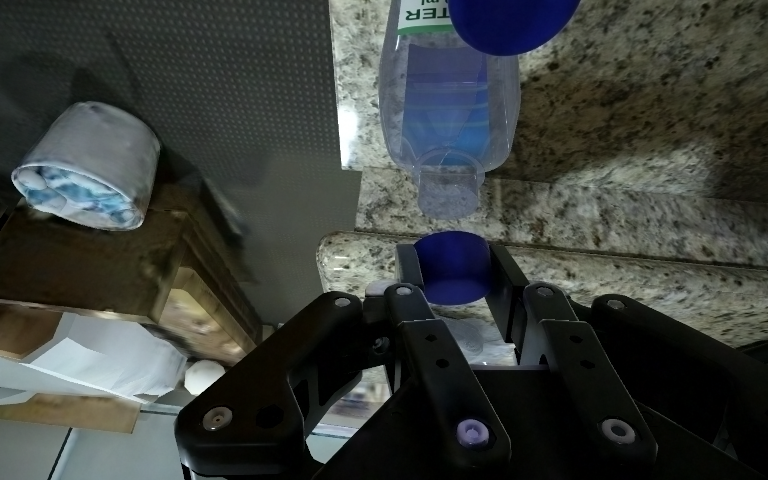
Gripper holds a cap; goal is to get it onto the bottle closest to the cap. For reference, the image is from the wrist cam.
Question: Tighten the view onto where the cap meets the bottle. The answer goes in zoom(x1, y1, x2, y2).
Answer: zoom(350, 150, 530, 330)
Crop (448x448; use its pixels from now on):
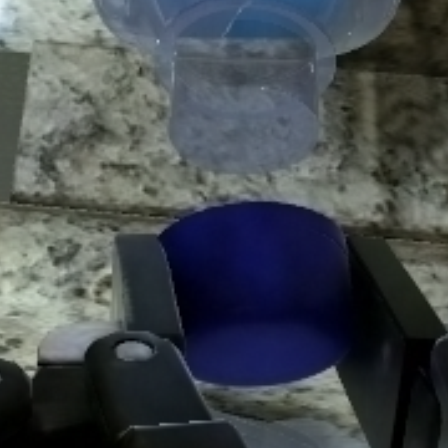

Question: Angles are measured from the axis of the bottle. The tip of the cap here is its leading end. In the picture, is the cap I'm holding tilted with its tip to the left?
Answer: Yes

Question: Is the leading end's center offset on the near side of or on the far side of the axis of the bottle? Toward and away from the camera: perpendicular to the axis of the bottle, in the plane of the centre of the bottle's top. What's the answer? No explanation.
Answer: far side

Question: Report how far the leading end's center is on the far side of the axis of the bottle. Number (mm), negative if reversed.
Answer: 2

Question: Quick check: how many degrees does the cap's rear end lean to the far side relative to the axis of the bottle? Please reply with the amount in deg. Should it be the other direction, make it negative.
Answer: -1

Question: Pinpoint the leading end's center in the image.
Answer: (246, 250)

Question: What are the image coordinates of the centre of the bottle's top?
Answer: (242, 133)

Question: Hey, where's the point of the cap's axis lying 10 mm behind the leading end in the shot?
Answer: (251, 306)

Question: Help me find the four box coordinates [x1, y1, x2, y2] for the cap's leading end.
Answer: [150, 198, 344, 295]

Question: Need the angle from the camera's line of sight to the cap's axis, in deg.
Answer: 60

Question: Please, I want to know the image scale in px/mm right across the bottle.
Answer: 6.0

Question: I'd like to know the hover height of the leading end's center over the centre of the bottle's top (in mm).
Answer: 21

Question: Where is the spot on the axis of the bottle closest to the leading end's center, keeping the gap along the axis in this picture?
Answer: (240, 243)

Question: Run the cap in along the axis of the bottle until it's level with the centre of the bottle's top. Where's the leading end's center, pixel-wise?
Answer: (248, 141)

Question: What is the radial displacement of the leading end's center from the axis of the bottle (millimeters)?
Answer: 3

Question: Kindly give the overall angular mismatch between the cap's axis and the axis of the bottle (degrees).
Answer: 5
